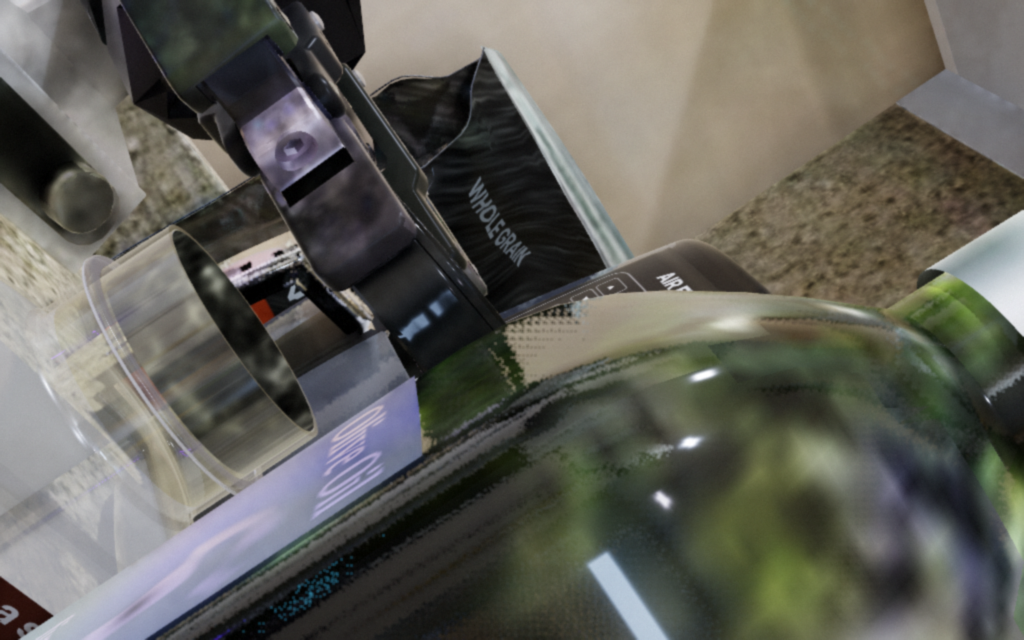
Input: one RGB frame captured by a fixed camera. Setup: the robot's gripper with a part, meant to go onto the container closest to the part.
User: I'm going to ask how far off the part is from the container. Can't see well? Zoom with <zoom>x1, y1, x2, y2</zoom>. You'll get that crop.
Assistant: <zoom>80, 150, 550, 620</zoom>
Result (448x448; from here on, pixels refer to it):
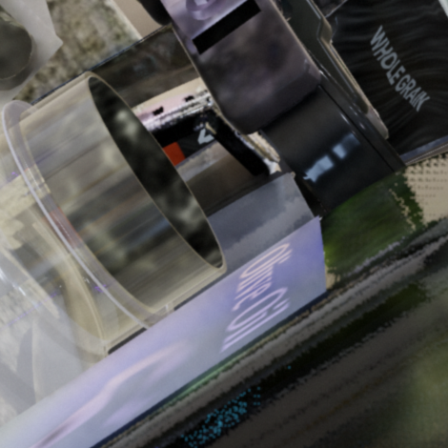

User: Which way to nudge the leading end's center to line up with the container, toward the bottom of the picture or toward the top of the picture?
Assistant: Up

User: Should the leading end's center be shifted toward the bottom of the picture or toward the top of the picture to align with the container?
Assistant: Up

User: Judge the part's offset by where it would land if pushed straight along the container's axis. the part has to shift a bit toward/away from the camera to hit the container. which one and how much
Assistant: toward, 31.1 mm

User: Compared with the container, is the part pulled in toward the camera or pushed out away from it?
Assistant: Pushed out

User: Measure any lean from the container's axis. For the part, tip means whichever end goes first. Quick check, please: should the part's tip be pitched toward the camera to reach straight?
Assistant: No

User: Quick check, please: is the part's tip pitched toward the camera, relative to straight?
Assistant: Yes

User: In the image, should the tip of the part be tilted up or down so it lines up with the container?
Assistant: up

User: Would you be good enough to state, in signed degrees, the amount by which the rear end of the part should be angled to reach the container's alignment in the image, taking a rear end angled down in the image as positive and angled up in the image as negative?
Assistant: +7°
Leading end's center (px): [288, 160]
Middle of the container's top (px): [157, 172]
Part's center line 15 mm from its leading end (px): [336, 119]
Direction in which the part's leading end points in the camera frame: [-0.76, 0.65, -0.05]
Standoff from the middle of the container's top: 22.1 mm
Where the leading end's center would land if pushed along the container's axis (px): [210, 212]
